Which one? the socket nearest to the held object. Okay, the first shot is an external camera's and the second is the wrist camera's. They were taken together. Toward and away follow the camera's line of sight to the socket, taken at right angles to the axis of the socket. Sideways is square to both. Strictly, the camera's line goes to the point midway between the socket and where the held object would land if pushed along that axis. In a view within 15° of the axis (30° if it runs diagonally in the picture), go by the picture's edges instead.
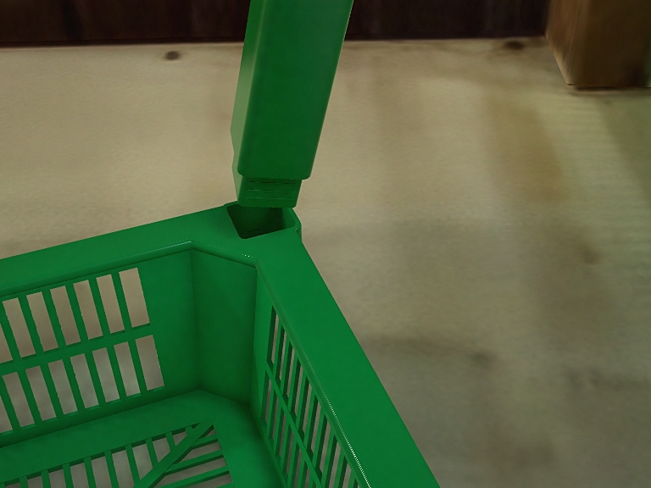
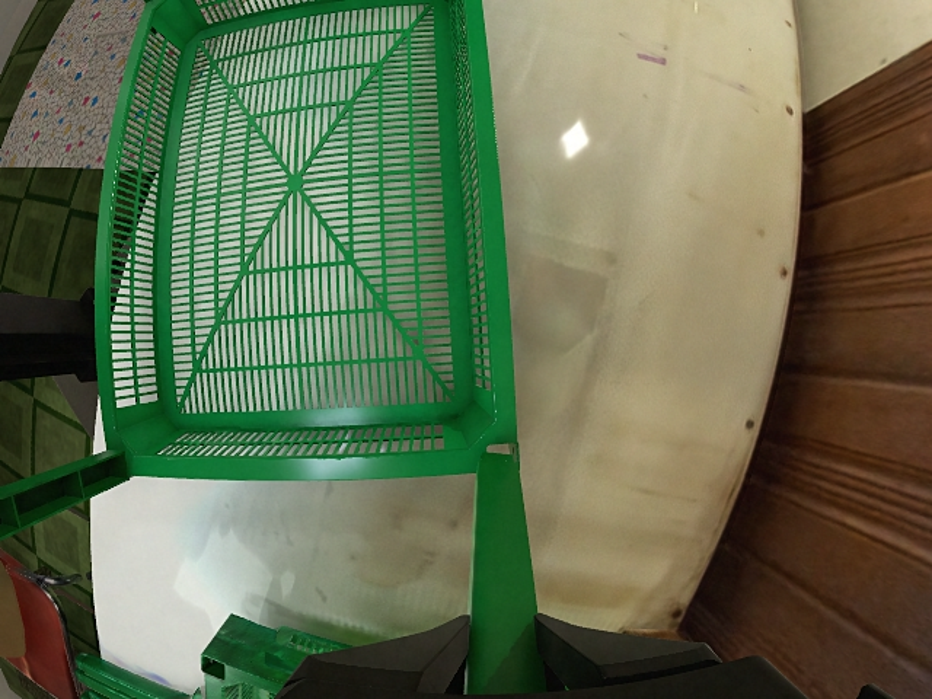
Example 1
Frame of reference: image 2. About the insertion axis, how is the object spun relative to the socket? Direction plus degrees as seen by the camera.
CW 10°

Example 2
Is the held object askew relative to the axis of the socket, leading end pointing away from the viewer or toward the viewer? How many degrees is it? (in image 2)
toward, 8°

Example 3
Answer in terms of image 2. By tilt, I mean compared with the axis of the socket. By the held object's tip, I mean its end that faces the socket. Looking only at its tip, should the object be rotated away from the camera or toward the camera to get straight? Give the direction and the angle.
Away from the camera, 8°

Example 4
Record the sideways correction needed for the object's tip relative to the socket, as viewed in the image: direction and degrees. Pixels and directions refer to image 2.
Left, 11°

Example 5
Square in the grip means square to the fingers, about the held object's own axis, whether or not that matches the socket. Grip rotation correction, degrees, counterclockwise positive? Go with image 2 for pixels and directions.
+9°

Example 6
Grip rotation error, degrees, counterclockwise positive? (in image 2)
-9°

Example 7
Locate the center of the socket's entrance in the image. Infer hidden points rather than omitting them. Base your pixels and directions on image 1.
(260, 215)

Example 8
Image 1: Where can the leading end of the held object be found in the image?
(263, 188)

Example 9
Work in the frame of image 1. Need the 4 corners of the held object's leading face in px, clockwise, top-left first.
(231, 168), (288, 171), (297, 208), (237, 206)

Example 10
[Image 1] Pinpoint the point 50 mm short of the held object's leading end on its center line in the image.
(297, 19)

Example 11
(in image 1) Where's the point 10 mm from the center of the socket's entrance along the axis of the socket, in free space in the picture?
(258, 186)

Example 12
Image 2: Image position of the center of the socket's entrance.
(502, 458)

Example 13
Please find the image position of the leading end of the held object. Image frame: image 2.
(495, 466)

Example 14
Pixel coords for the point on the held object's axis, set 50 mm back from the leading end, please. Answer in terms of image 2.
(497, 522)

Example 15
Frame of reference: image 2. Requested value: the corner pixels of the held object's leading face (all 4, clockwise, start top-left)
(481, 451), (512, 454), (508, 481), (478, 478)

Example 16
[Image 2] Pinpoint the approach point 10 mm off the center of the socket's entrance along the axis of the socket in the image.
(504, 463)

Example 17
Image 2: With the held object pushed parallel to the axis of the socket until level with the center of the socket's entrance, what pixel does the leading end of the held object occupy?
(492, 459)

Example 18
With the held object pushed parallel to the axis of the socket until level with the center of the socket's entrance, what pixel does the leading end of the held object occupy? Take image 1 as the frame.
(267, 226)
